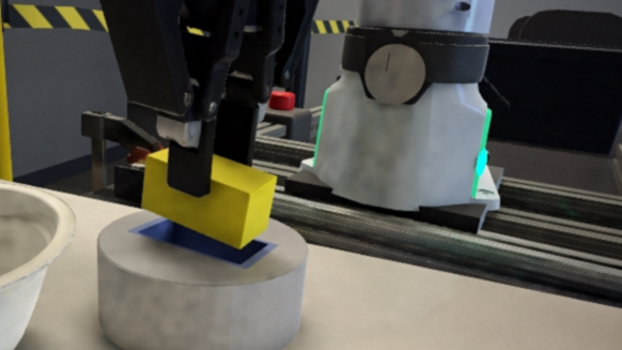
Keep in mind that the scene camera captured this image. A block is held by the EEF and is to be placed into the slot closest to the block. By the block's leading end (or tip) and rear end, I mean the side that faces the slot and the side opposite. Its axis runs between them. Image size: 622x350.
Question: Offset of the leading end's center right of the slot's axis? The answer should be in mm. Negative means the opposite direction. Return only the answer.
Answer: 0.1
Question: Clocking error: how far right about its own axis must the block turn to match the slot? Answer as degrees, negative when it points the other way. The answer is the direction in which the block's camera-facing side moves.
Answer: 0
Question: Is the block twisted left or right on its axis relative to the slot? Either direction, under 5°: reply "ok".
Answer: ok
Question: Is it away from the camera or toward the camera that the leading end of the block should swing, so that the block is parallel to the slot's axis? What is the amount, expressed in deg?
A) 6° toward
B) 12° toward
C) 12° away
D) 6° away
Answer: A
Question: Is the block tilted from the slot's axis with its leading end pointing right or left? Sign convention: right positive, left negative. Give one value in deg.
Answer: -4
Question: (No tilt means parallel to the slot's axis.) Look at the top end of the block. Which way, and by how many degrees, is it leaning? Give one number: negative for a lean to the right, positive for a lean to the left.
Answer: -4°
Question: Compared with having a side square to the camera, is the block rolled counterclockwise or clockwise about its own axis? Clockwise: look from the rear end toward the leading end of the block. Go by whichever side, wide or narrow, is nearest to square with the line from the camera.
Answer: Clockwise
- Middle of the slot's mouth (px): [203, 238]
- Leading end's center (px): [205, 219]
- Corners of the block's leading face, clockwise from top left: [140, 207], [175, 193], [270, 230], [238, 250]
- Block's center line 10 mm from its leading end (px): [207, 201]
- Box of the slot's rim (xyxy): [136, 216, 271, 264]
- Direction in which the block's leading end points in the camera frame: [-0.12, 0.90, 0.43]
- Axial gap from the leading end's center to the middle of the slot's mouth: 10.4 mm
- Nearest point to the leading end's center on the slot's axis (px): [204, 219]
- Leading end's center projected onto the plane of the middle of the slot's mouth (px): [204, 238]
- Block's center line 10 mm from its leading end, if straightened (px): [205, 200]
